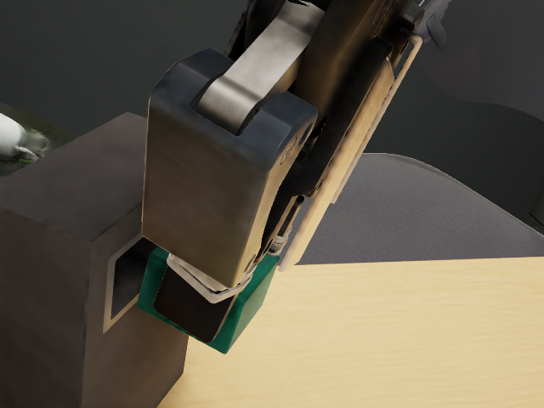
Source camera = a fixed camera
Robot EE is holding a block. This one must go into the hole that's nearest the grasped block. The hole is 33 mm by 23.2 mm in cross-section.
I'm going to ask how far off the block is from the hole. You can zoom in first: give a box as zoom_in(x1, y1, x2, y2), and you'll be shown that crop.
zoom_in(90, 150, 320, 380)
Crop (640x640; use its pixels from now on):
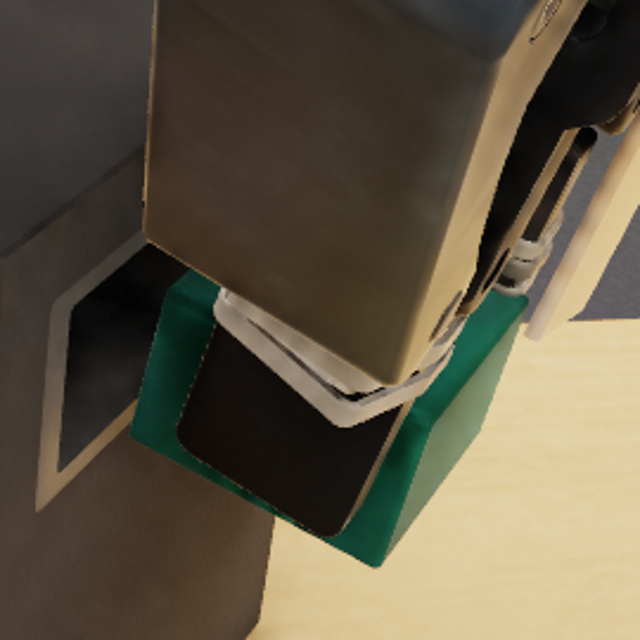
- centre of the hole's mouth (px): [141, 323]
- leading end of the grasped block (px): [212, 303]
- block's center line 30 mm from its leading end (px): [430, 413]
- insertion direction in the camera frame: [-0.92, -0.32, 0.24]
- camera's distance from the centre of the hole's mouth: 23.3 cm
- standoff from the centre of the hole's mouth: 3.9 mm
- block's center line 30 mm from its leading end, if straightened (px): [436, 390]
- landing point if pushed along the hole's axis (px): [184, 292]
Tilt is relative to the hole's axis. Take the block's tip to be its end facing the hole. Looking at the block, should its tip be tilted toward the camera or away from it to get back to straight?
away
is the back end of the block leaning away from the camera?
yes
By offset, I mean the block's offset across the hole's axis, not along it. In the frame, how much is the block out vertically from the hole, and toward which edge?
5.3 mm, toward the top edge
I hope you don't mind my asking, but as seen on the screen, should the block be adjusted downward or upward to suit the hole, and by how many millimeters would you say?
Downward, 5.3 mm
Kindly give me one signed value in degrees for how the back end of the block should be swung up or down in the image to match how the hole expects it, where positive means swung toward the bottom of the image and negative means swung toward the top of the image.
-5°
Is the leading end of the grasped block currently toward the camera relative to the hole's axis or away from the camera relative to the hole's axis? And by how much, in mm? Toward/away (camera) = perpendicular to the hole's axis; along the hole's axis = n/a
away, 8.8 mm
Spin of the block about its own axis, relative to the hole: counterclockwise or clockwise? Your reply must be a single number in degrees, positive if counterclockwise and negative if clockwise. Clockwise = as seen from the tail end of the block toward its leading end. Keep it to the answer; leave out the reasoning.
-2
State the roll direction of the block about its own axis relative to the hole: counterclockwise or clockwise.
clockwise
